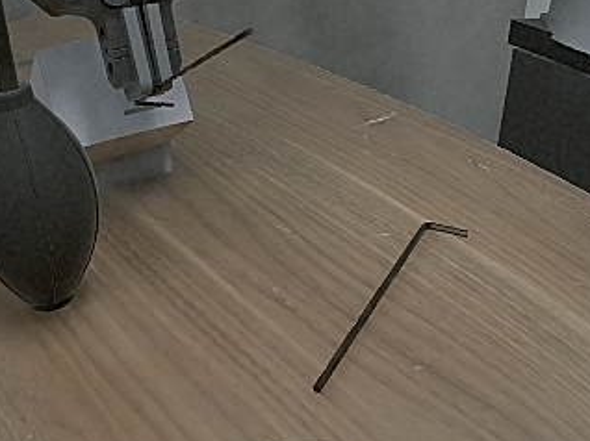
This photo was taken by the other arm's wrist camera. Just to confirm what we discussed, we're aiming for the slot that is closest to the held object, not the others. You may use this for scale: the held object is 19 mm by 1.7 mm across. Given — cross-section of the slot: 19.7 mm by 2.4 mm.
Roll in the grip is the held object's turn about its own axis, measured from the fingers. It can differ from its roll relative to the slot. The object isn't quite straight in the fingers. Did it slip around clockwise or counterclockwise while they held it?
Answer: It slipped around clockwise, 14.9 degrees.
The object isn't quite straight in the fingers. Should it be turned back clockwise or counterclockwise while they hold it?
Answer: It should be turned back counterclockwise, 14.9 degrees.
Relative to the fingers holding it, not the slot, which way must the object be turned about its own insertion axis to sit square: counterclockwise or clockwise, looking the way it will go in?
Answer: Counterclockwise
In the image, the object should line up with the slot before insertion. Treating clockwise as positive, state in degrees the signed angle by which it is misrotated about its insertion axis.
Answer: +15.0°
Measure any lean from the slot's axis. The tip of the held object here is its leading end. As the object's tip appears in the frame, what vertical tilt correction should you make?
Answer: Tip tilted down
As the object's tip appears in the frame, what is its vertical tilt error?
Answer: Tip tilted up
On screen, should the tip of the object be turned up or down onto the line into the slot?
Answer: down
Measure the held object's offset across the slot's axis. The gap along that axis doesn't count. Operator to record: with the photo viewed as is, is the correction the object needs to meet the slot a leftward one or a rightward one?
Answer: Leftward
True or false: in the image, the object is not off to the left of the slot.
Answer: True
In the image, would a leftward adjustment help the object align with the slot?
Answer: Yes
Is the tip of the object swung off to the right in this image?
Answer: No.
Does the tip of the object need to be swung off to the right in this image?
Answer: Yes.
